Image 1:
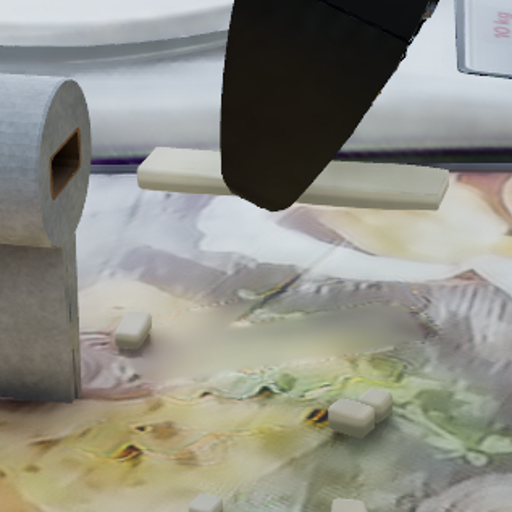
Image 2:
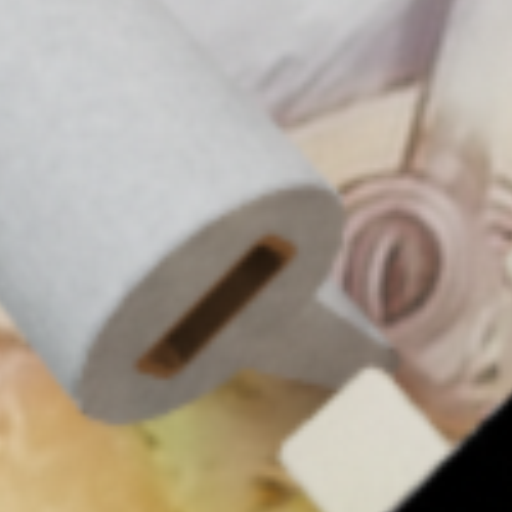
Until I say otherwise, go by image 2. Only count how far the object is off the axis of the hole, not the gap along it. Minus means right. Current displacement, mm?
-1.6 mm
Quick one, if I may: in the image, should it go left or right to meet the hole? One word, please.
left
